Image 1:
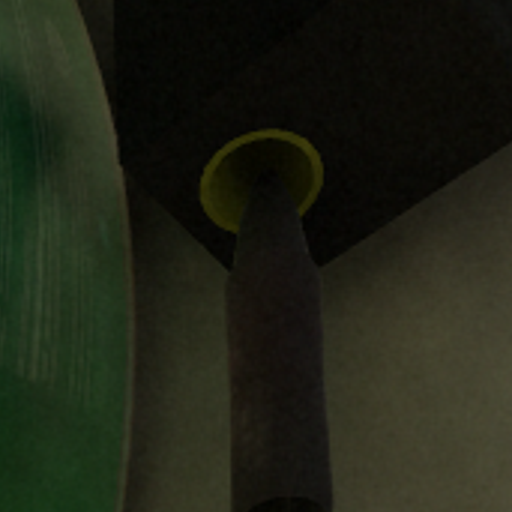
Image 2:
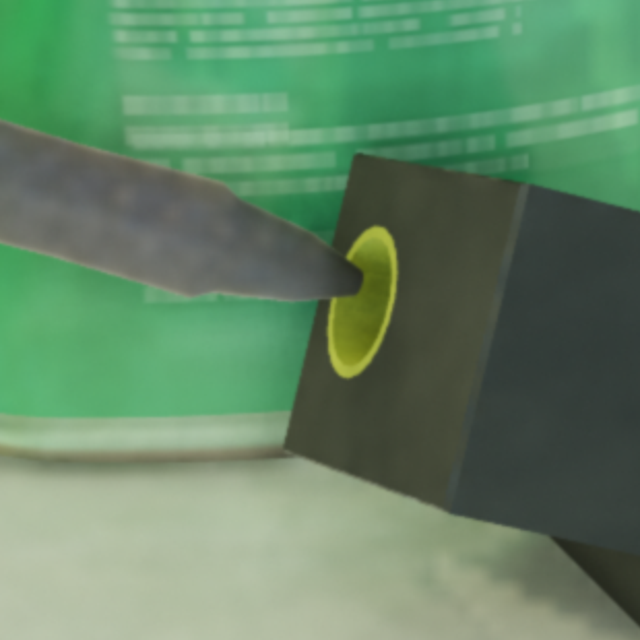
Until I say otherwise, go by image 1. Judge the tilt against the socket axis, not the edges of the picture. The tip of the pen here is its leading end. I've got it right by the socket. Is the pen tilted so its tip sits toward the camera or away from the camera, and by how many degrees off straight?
Tip away from the camera, 2°
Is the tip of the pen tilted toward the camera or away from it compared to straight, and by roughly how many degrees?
Away from the camera, 2°
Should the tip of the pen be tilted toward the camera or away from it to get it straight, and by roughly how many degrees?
Toward the camera, 2°
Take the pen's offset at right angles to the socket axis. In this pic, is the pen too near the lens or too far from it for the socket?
Too near
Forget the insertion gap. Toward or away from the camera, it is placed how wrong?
Too much toward the camera
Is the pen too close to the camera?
Yes.
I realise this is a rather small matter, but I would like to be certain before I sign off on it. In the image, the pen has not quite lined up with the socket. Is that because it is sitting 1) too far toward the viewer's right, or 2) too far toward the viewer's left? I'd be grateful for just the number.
1
